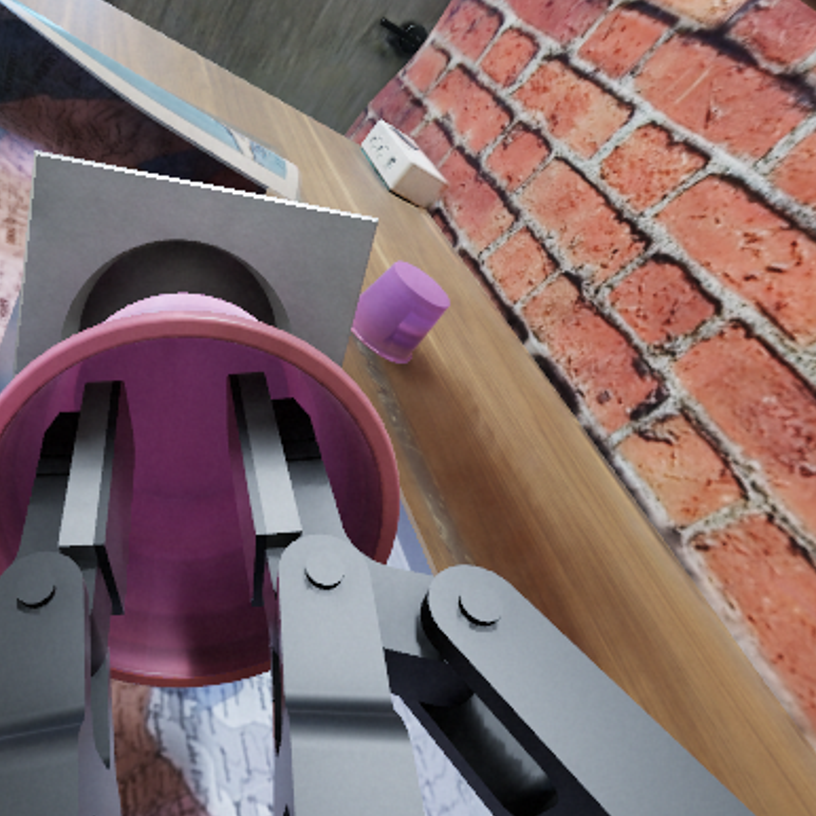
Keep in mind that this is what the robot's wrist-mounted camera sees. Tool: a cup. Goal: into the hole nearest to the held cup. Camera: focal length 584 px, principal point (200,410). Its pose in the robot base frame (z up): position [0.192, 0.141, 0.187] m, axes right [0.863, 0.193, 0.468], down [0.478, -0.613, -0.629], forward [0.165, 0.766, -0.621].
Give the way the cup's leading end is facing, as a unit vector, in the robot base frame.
[-0.07, 0.94, -0.34]
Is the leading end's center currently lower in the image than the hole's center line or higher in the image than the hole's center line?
Lower
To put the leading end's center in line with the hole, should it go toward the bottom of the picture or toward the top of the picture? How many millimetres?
Up, 6.6 mm
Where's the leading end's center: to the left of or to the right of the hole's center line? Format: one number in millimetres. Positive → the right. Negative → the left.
1.1
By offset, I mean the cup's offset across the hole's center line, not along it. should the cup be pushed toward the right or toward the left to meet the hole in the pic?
toward the left
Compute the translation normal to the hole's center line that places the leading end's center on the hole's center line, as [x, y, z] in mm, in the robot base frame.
[-4.3, 2.2, 4.6]
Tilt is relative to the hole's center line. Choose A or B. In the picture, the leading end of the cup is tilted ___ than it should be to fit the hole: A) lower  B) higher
B
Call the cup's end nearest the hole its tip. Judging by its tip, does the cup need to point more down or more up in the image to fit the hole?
down
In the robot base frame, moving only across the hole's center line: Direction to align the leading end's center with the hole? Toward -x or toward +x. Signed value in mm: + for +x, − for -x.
-4.3
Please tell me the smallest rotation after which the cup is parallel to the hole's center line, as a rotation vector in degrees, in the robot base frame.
[-6, -2, -3]
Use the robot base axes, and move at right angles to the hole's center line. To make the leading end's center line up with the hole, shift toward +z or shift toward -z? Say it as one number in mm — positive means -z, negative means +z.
-4.6
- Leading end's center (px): (182,405)
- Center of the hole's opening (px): (177,361)
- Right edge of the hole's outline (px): (294,361)
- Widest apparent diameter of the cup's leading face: 226 px
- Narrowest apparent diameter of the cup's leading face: 208 px
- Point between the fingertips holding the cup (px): (179,435)
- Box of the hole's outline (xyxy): [59, 239, 294, 471]
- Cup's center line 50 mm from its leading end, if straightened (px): (183,485)
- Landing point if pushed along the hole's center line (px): (182,384)
